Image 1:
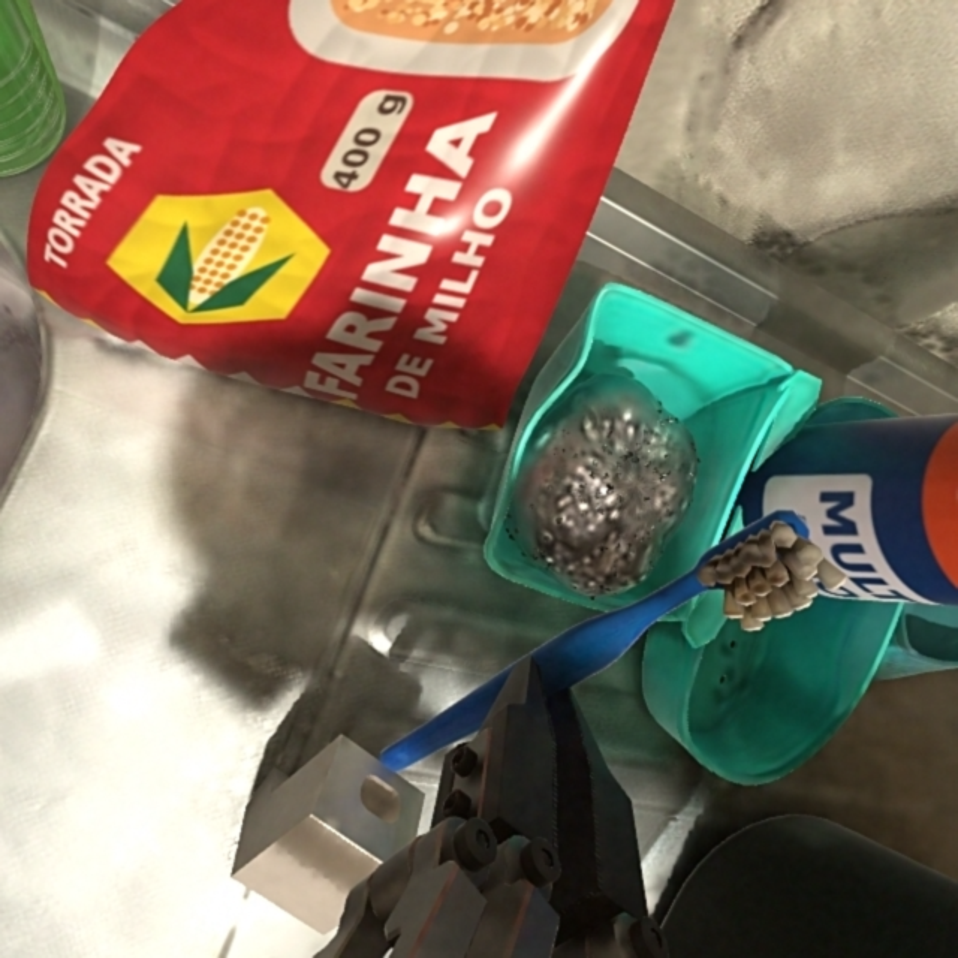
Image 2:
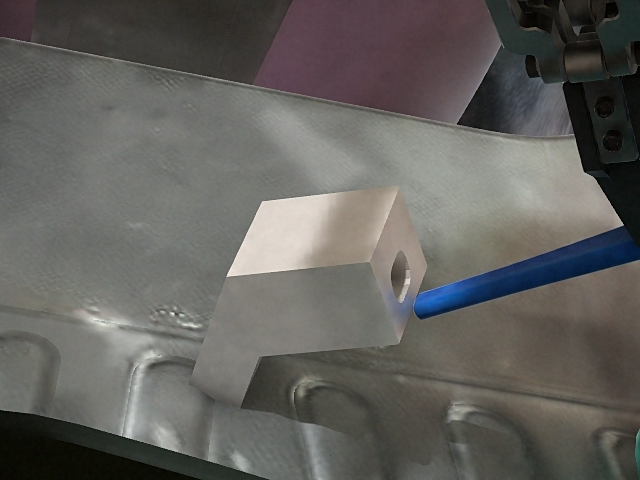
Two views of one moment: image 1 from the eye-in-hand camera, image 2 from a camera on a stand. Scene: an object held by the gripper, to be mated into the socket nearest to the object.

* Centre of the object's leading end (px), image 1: [388, 762]
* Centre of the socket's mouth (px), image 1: [380, 798]
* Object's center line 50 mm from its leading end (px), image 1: [481, 708]
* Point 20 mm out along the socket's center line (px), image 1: [421, 768]
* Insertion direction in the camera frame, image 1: [-0.67, 0.65, 0.36]
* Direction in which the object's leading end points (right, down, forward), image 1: [-0.61, 0.57, 0.55]
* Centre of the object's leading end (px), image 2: [416, 308]
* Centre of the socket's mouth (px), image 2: [400, 276]
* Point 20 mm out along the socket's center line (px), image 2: [467, 269]
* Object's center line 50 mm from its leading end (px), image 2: [572, 259]
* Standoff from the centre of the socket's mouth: 0.6 mm
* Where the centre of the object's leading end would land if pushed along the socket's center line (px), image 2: [414, 308]
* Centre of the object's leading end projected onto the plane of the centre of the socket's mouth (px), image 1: [387, 763]

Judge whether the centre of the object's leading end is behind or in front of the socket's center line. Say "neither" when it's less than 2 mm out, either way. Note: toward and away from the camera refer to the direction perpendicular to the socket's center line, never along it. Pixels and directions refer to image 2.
Behind

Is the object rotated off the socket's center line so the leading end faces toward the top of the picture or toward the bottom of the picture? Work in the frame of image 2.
Down

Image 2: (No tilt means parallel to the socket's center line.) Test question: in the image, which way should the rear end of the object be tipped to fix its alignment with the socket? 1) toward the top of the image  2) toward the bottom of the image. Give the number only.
2

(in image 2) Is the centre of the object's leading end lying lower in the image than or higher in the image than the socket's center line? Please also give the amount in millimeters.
Lower, 9.4 mm

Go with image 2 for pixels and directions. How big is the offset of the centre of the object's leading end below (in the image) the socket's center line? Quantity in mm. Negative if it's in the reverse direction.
+9.4

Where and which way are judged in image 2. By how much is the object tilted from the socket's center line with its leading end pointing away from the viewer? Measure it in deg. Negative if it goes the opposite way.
+6
